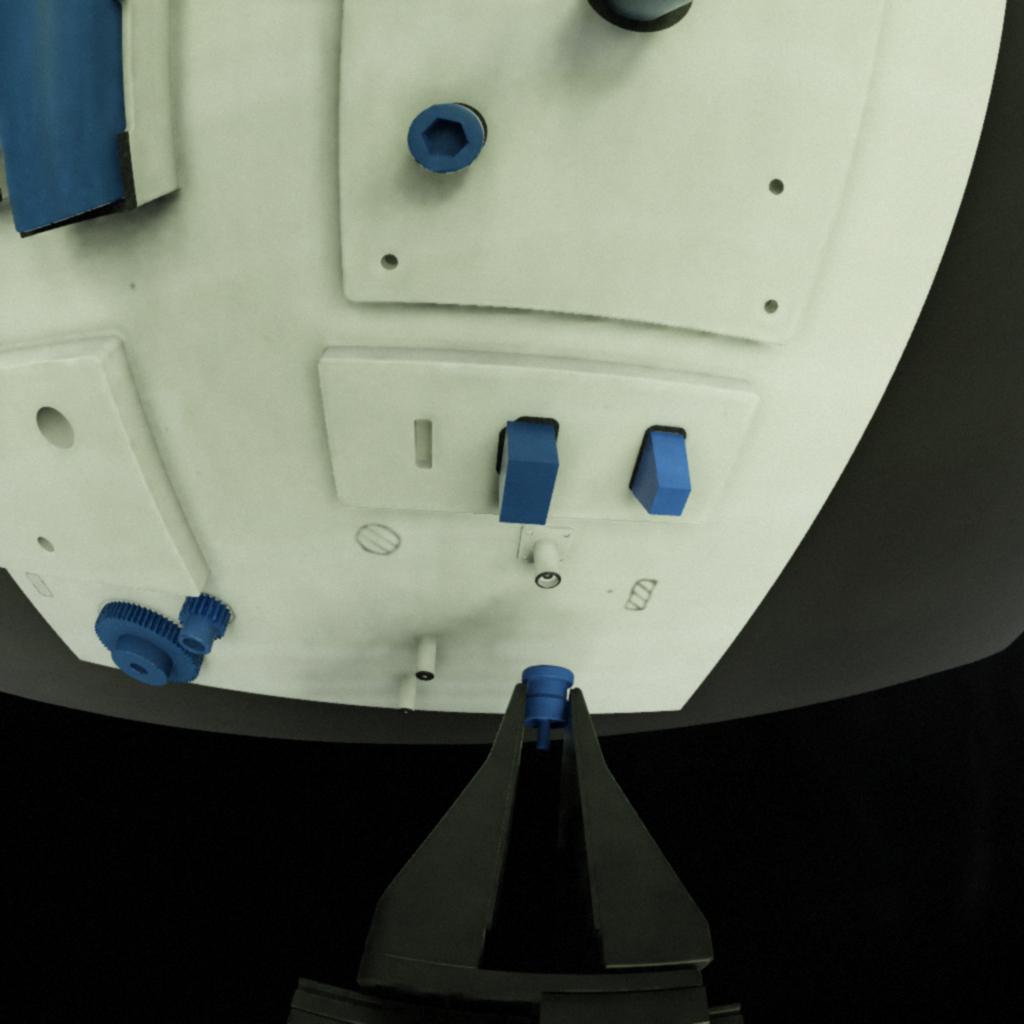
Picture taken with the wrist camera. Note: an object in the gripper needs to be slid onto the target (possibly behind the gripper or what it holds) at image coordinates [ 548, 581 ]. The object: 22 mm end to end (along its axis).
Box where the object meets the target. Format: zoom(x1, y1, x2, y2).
zoom(370, 560, 630, 820)
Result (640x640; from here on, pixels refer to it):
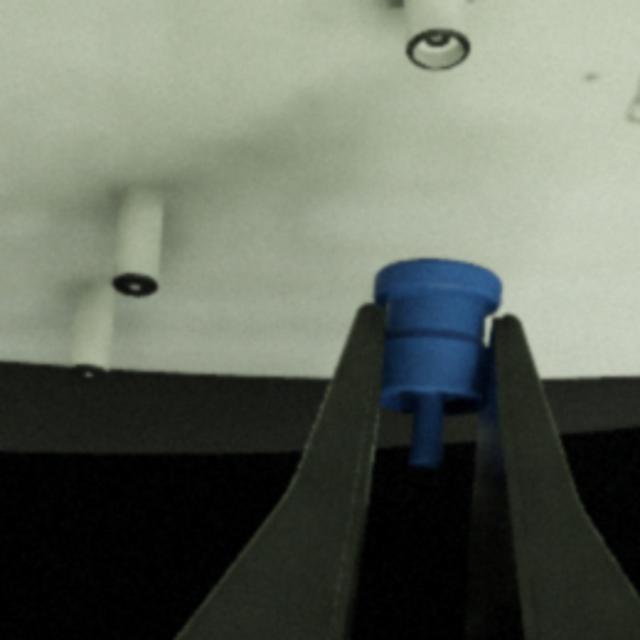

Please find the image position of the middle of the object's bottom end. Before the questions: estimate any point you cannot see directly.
(438, 277)

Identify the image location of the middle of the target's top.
(438, 52)

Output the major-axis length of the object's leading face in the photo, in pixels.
128

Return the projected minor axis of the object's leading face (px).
40

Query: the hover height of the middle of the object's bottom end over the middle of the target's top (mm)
33.5

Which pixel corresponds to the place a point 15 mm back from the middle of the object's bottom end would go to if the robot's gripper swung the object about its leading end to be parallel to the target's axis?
(446, 396)

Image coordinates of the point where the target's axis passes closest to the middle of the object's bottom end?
(457, 278)

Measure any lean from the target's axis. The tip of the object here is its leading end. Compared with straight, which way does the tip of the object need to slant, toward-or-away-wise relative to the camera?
Away from the camera

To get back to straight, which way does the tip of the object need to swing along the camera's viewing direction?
Away from the camera

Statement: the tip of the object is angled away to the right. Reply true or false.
true

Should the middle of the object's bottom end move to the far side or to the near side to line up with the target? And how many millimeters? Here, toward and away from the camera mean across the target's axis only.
0.5 mm to the far side
